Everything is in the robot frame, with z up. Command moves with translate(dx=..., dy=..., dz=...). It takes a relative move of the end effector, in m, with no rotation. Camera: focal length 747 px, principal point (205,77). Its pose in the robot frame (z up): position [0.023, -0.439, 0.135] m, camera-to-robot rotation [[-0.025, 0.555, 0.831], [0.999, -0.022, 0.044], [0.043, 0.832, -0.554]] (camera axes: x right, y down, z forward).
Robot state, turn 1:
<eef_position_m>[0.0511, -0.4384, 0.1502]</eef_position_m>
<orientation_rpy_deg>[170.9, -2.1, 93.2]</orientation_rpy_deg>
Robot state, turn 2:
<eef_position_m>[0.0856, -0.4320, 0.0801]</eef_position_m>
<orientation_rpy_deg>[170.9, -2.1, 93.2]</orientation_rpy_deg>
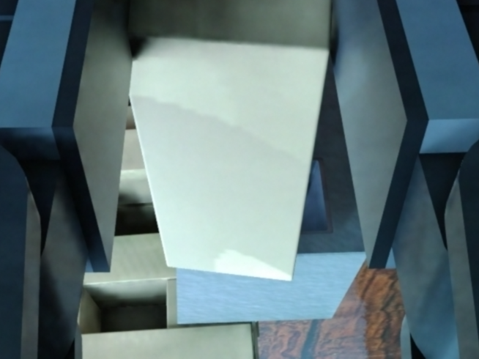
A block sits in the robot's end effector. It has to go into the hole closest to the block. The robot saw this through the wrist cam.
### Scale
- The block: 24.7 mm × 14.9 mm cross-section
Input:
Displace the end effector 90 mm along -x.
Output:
translate(dx=-0.0900, dy=0.0000, dz=0.0000)
